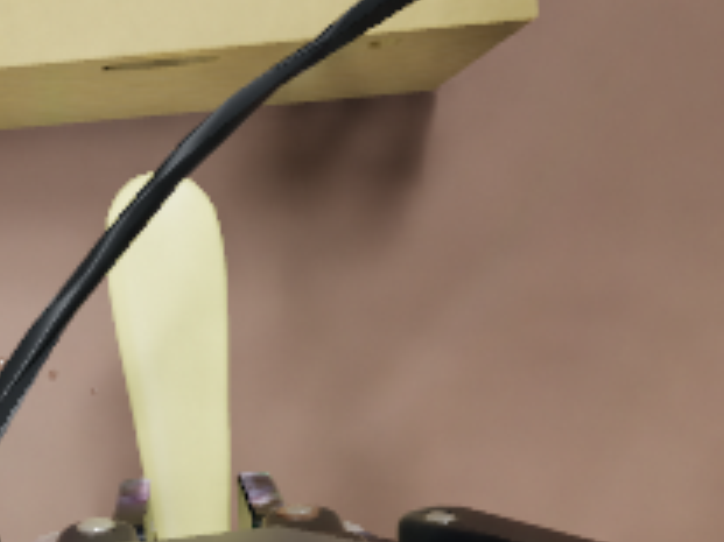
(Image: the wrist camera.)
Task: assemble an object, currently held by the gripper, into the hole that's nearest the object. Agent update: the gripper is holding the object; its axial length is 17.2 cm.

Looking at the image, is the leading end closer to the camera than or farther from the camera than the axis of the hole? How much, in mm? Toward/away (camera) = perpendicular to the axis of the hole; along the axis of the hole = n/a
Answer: Can't tell exactly from this view: probably between 11.0 mm closer and 2.0 mm farther. A closer look or another angle would help.

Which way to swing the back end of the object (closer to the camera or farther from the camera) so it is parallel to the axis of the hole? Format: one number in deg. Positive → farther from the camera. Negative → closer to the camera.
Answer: 1
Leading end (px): (156, 172)
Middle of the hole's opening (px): (160, 63)
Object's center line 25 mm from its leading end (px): (168, 299)
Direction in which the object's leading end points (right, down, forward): [-0.09, -1.00, -0.01]
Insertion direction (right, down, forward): [-0.09, -1.00, -0.03]
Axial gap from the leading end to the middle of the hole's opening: 22.0 mm
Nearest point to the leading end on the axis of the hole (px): (170, 173)
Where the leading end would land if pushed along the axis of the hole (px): (146, 59)
